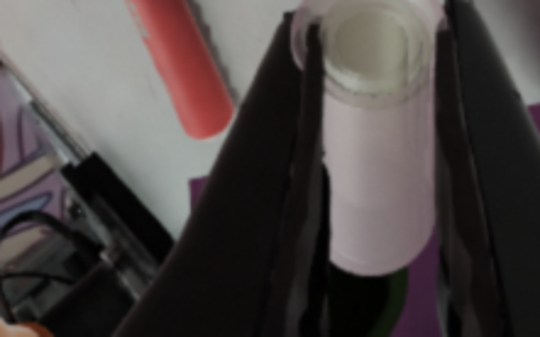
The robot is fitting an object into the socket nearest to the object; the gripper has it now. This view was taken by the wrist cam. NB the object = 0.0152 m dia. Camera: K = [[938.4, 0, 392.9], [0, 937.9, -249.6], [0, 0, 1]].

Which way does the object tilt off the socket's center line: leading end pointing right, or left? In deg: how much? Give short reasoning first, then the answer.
Leading end at (371, 208)
30 mm back along its center line: (370, 70)
If it were straight, that would be at (370, 83)
The difference has a component of 1.9 px right
At about 10.14 px/mm, that's 1.9 / 10.14 = 0.2 mm
Its tail end leans asin(0.2 / 30) = 0° that way
Final answer: 0°

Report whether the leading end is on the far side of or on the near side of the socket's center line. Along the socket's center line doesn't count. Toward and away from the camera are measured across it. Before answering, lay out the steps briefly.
Leading end at (371, 208), socket at (324, 276)
Gap along the axis ≈ 8.2 mm
Pushed straight in, it lands at (372, 235)
Its miss has a component of 36.1 px to the far side
Scale that way ≈ 8.64 px/mm
Offset = 36.1 / 8.64 = 4.2 mm
Final answer: far side

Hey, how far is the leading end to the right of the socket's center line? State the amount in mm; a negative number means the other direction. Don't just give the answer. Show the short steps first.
Leading end at (371, 208), socket at (324, 276)
Gap along the axis ≈ 8.2 mm
Pushed straight in, it lands at (372, 235)
Its miss has a component of 50.4 px right
Scale that way ≈ 8.12 px/mm
Offset = 50.4 / 8.12 = 6.2 mm
Final answer: 6.2

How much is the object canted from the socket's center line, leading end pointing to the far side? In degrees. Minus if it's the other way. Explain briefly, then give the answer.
If it were straight, the object would be seen about 22° from end-on
It's seen about 24° from end-on
Its tail end leans 24 - 22 = 2° to the far side, so its leading end points to the near side
Final answer: -2
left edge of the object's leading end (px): (308, 214)
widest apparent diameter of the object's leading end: 130 px
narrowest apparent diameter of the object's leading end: 127 px
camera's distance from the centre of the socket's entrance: 13.1 cm
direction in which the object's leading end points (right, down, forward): [-0.01, 0.77, 0.64]
